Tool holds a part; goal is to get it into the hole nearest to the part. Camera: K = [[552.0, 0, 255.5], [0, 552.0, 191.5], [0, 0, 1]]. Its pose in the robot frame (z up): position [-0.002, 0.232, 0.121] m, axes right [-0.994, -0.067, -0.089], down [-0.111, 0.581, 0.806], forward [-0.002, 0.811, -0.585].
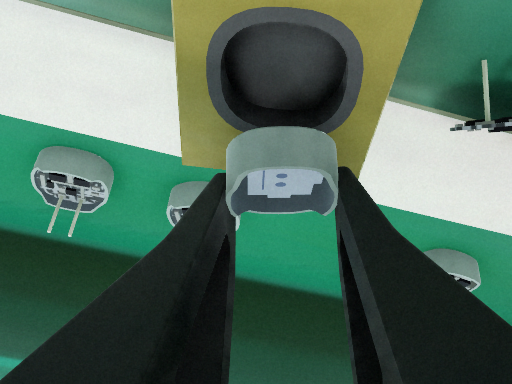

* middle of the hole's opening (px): (283, 81)
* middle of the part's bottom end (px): (280, 154)
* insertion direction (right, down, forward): [0.09, -0.81, 0.59]
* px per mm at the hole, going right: 4.4
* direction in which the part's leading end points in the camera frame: [-0.01, -0.93, 0.37]
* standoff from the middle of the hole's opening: 12.4 mm
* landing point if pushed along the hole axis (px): (283, 116)
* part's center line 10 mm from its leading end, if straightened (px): (277, 189)

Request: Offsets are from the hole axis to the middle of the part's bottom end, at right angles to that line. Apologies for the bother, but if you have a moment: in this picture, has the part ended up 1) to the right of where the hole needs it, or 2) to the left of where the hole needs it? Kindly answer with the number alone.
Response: 1

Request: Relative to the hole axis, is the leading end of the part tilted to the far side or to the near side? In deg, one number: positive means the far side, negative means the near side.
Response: -14.1

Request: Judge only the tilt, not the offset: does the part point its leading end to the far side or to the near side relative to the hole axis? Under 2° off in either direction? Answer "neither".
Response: near side

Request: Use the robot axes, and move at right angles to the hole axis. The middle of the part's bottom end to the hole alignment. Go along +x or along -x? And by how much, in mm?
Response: +x, 1.3 mm

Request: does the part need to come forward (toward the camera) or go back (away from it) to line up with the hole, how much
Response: forward, 11.3 mm

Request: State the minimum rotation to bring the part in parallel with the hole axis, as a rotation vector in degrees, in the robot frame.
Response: [14, 7, 0]

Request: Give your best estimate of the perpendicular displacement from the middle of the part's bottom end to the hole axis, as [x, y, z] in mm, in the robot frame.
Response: [1.3, -11.2, 0.0]

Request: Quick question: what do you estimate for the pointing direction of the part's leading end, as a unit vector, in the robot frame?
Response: [0.12, -0.24, -0.96]
